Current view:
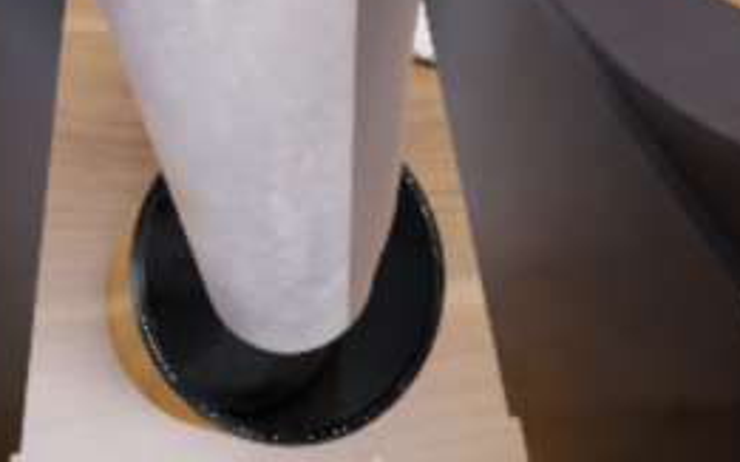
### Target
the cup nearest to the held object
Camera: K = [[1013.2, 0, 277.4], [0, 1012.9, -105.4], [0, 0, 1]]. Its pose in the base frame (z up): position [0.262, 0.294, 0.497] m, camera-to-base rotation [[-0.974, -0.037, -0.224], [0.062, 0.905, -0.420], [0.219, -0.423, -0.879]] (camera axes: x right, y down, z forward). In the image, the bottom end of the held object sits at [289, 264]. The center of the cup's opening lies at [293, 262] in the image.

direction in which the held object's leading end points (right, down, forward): [0.04, 0.59, 0.80]

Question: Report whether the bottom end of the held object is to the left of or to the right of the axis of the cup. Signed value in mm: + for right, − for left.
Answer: -3.9

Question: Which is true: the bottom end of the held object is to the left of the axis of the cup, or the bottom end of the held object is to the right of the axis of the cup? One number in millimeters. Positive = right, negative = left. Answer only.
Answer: -3.9

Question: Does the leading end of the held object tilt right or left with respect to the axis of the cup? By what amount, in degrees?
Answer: right, 15 degrees

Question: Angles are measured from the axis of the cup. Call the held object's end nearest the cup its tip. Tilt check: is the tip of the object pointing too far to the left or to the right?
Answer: right

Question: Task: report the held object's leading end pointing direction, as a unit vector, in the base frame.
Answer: [-0.25, 0.20, -0.95]
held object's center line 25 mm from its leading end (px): [285, 234]

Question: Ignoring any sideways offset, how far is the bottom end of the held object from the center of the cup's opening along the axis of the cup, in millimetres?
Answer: Hard to tell when looking along the axis: about 2 to 33 mm. A side view would help.

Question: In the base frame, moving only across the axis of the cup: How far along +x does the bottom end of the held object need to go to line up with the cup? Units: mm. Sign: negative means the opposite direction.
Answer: -4.0
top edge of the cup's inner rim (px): [292, 112]
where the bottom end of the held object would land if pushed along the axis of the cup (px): [280, 268]
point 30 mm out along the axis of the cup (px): [320, 250]

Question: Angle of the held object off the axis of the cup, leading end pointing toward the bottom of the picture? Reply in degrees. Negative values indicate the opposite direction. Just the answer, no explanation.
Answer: 11

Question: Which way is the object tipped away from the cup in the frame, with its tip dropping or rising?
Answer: dropping

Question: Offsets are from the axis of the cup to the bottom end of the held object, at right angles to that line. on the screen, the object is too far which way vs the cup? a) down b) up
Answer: a

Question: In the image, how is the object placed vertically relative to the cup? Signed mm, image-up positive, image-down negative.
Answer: -1.5 mm
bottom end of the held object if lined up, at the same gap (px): [302, 258]
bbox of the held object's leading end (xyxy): [205, 182, 373, 353]

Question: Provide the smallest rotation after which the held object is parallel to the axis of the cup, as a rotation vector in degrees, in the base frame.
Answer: [-12, -14, 0]
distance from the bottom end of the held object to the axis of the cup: 4.2 mm
